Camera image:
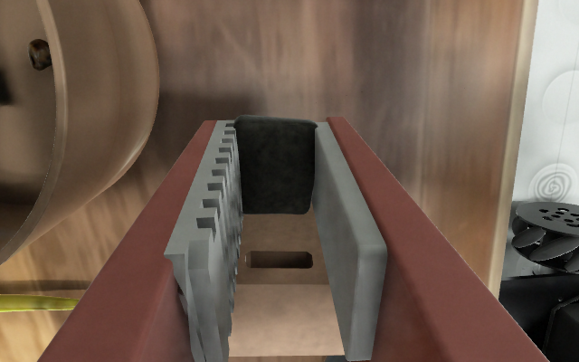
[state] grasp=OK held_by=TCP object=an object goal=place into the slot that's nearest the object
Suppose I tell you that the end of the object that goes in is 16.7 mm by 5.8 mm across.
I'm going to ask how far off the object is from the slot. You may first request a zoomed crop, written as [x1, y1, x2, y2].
[170, 90, 410, 330]
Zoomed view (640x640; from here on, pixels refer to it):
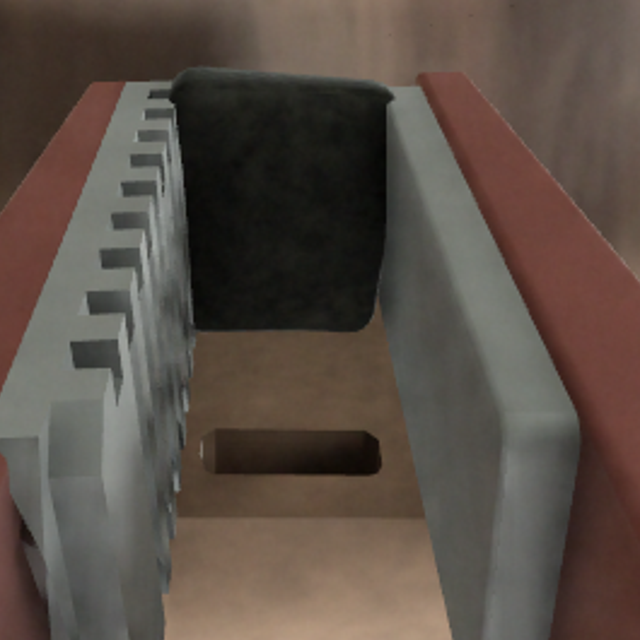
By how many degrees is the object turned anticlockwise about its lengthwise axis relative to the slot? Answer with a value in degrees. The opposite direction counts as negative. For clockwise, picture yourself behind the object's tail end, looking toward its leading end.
0
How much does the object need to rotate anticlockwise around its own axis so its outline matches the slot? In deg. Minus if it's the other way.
0
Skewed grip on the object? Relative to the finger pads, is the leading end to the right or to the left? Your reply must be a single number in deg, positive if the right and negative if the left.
-4
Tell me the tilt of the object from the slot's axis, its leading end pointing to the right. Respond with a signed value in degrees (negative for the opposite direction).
-1
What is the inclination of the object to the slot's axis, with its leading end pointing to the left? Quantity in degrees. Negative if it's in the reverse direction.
1
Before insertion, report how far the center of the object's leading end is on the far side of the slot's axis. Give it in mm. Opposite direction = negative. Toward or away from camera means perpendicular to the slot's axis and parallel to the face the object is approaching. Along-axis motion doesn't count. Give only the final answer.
-4.2
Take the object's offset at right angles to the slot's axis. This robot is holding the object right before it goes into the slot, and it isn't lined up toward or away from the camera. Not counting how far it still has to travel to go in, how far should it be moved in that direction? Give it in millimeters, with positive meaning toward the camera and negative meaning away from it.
-4.2 mm
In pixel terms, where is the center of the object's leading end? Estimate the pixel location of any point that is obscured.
[276, 326]
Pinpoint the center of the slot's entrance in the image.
[291, 451]
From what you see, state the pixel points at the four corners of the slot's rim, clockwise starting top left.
[202, 428], [377, 430], [384, 475], [198, 474]
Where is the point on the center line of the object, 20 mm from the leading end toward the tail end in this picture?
[289, 96]
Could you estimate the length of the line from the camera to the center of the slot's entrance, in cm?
9.0 cm
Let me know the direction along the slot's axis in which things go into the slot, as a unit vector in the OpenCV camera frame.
[-0.05, 0.88, 0.48]
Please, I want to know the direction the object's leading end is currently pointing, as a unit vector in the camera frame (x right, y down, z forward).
[-0.07, 0.89, 0.46]
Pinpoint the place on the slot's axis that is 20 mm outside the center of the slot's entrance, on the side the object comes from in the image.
[300, 273]
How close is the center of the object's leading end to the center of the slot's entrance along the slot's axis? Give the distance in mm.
17.2 mm
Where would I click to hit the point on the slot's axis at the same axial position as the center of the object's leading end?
[299, 300]
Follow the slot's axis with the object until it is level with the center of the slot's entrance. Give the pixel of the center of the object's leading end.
[270, 481]
